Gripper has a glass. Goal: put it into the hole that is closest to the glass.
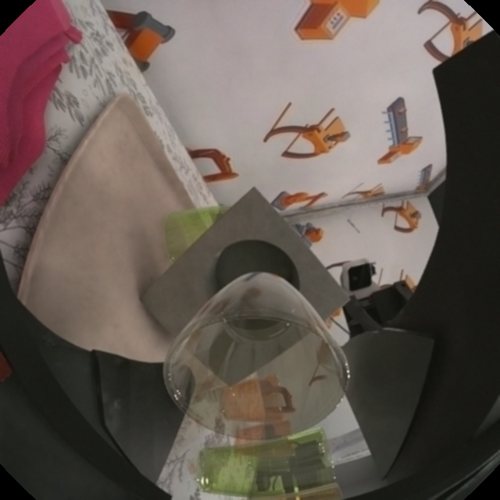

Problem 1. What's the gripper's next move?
Swing the glass's rear end 3 deg closer to the camera, pivoting on its leading end. Move the glass 7 mm left and 11 mm closer to the camera. Then push it straight in.
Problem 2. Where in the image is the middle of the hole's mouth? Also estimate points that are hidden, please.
[251, 287]
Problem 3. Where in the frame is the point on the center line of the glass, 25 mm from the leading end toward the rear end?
[259, 327]
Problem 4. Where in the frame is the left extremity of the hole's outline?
[204, 283]
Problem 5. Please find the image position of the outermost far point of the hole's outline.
[248, 329]
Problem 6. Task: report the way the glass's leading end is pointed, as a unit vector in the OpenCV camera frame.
[0.06, -0.20, 0.98]
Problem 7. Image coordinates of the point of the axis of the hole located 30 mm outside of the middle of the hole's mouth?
[249, 302]
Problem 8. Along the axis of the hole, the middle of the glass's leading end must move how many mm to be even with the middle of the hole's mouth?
13 mm
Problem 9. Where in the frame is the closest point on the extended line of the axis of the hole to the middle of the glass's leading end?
[251, 293]
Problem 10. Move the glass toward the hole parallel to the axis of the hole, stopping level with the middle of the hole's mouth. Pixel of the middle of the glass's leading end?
[260, 302]
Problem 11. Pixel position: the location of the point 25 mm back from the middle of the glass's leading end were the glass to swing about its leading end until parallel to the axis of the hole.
[259, 325]
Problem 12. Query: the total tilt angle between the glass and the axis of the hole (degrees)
3
